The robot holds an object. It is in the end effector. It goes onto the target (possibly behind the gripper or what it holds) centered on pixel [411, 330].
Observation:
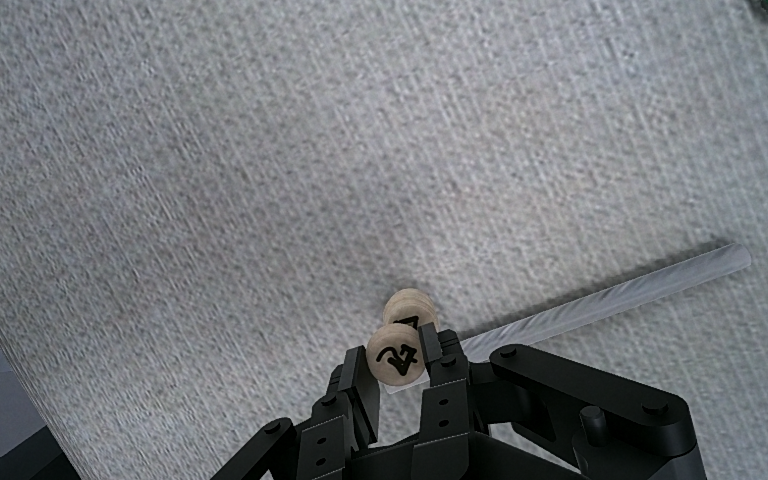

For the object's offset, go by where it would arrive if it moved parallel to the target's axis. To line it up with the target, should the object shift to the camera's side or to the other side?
the camera's side

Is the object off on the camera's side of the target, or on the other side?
the other side

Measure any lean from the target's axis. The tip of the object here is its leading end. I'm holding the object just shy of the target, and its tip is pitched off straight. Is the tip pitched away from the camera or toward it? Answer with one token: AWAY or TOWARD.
TOWARD

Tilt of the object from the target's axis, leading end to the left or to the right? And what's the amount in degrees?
2.6° left
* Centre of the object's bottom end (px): x=396, y=348
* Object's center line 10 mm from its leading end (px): x=397, y=360
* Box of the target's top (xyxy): [385, 305, 437, 355]
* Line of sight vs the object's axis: 27.6°
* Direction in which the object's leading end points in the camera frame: [-0.01, -0.26, 0.97]
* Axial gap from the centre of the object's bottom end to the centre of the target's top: 16.3 mm
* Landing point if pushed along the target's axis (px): x=397, y=335
